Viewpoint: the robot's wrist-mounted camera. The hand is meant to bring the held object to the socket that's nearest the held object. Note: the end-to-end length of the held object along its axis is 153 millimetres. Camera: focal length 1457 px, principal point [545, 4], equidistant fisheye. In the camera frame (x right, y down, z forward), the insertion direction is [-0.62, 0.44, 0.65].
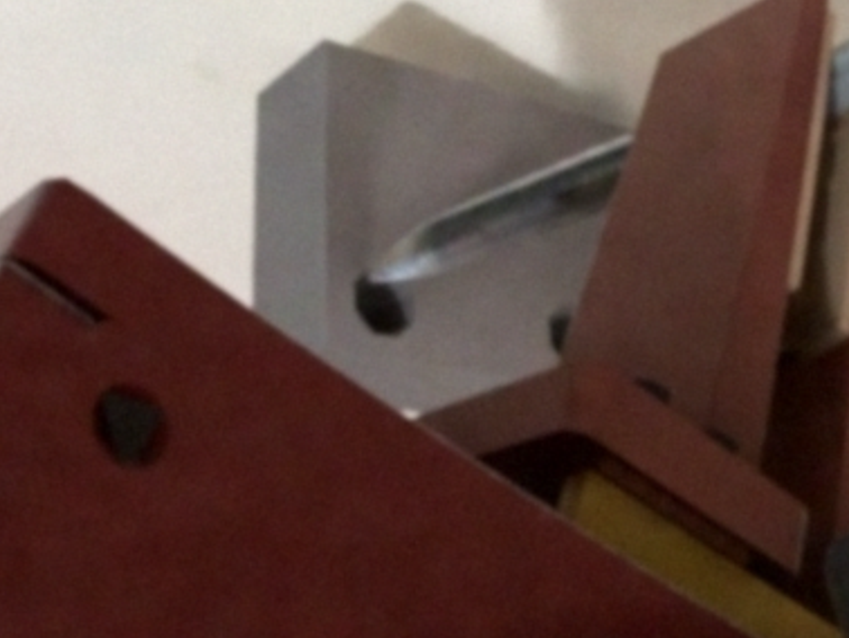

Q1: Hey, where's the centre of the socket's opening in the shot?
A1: [384, 301]
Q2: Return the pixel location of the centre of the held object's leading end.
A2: [370, 276]
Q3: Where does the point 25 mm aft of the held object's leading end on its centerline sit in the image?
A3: [478, 227]
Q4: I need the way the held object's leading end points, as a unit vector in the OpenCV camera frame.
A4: [-0.68, 0.40, 0.61]
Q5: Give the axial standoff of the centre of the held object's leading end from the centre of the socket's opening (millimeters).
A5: 3.6
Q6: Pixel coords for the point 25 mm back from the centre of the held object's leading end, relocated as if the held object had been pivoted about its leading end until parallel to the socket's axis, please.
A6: [466, 220]
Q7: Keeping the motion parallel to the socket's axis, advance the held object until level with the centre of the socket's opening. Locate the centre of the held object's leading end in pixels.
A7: [357, 284]
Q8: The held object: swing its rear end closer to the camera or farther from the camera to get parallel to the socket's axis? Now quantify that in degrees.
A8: 3.4° closer
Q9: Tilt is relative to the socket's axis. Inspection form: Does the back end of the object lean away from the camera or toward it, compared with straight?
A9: The back end leans 3.4° away from the camera.
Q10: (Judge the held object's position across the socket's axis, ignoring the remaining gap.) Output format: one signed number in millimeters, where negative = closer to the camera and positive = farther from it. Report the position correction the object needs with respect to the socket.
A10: 2.8
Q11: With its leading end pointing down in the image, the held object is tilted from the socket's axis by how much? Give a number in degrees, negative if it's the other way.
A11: -3.5
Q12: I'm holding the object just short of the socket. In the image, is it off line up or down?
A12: up
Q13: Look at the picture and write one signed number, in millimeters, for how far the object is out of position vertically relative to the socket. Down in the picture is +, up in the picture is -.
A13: -4.4 mm
